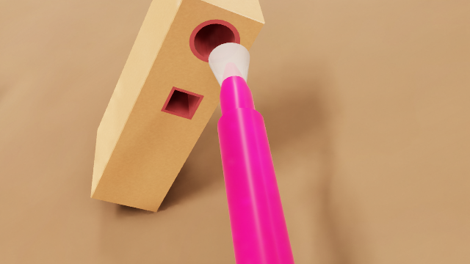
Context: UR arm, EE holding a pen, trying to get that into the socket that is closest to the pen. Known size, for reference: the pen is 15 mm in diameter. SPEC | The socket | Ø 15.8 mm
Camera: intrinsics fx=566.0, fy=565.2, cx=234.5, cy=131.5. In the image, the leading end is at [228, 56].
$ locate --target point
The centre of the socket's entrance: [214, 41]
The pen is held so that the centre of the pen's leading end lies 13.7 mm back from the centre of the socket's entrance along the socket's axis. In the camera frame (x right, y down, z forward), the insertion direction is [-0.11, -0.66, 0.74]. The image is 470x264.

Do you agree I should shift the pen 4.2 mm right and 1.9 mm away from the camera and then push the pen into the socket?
Not yet. That move goes the wrong way. Swing the pen's back end 4° toward the camera, pivoting on its leading end. Shift the pen 4.2 mm left and 1.9 mm away from the camera. Then push it straight in.
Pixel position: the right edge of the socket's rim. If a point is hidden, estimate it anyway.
[235, 38]
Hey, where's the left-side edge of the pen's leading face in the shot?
[209, 59]
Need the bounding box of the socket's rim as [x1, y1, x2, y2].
[193, 23, 235, 59]
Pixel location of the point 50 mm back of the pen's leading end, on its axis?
[246, 159]
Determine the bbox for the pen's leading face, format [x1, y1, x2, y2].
[209, 40, 247, 71]
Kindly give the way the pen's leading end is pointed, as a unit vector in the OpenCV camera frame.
[-0.12, -0.72, 0.69]
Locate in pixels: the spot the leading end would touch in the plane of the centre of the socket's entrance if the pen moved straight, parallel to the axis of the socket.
[224, 35]
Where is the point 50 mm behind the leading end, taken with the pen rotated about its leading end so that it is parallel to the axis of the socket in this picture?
[246, 151]
